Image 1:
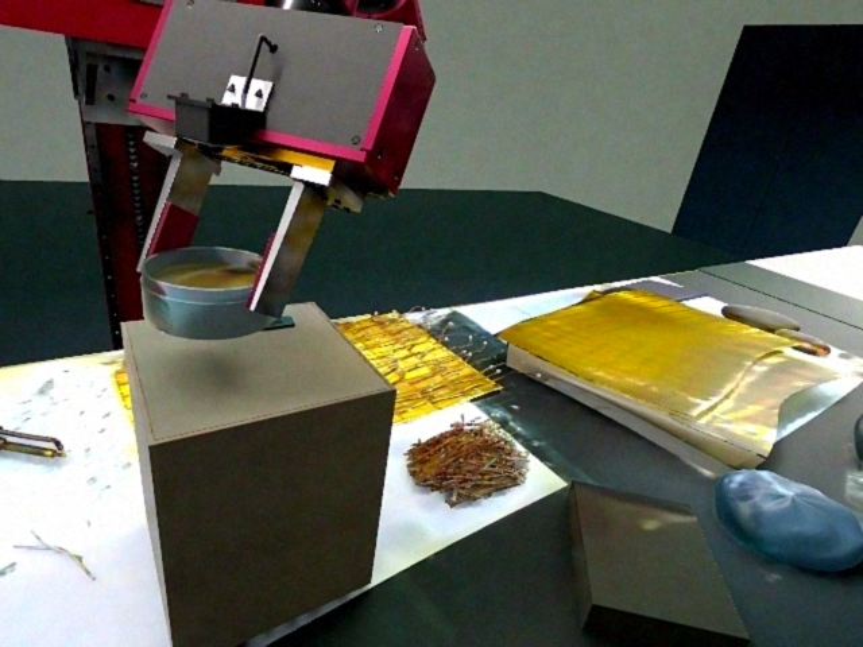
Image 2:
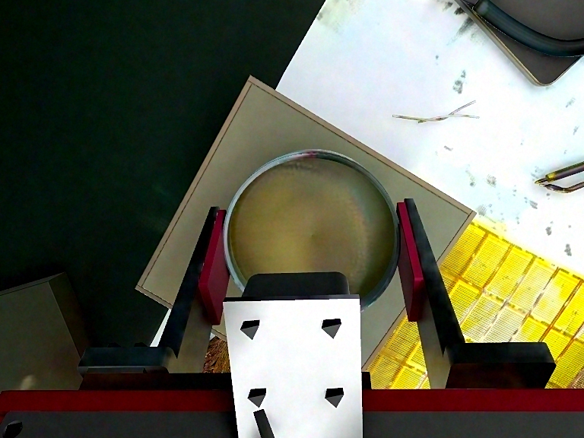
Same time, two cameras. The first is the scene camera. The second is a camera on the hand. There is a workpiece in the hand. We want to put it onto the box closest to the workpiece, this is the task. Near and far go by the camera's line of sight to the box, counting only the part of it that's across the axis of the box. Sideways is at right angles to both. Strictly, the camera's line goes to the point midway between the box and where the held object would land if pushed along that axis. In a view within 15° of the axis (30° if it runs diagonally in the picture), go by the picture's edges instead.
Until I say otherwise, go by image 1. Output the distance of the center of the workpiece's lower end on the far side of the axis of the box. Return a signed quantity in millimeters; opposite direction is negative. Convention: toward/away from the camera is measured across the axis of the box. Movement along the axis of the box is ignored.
-8
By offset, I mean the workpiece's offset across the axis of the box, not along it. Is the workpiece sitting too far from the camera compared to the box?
No
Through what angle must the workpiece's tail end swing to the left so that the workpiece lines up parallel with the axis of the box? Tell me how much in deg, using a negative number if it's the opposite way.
1
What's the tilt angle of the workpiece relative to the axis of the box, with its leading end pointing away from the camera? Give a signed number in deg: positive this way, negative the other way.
-1
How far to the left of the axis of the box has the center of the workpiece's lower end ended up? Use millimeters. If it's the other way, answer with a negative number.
22
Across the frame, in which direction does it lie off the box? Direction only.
left
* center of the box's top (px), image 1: (253, 354)
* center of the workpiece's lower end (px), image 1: (213, 313)
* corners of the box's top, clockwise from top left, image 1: (119, 322), (314, 301), (398, 388), (147, 446)
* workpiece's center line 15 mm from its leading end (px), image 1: (213, 289)
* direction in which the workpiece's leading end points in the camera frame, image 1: [-0.15, 0.90, 0.40]
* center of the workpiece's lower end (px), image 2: (312, 226)
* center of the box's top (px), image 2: (297, 252)
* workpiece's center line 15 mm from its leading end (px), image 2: (311, 235)
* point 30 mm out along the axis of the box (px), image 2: (293, 269)
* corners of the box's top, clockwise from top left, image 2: (249, 73), (478, 212), (339, 409), (133, 288)
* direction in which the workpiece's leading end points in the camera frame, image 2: [0.08, -0.21, 0.97]
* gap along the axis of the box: 33 mm
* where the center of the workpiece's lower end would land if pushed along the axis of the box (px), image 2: (314, 213)
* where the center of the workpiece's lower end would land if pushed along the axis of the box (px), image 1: (215, 362)
